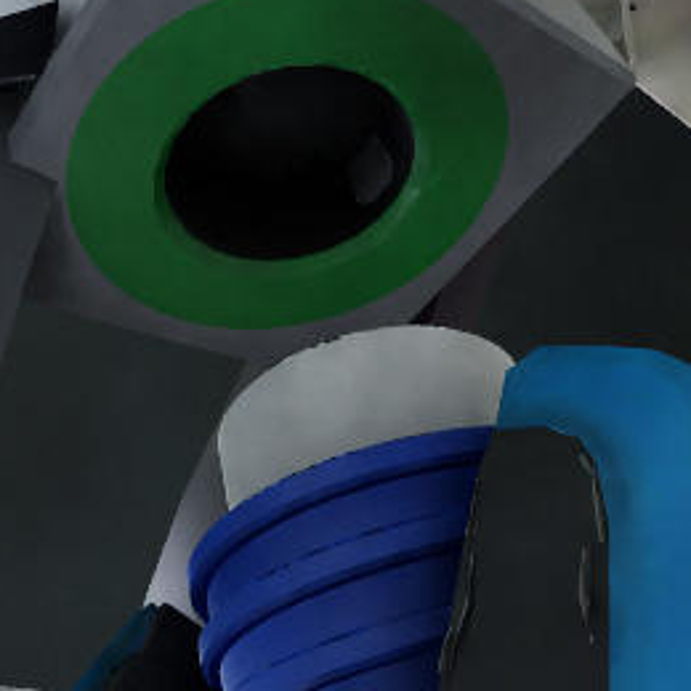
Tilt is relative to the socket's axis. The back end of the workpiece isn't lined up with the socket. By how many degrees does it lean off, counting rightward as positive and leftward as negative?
-3°

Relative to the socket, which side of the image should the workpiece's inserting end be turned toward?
Left

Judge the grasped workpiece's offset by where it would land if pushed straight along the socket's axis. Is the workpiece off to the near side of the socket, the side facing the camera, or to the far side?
far
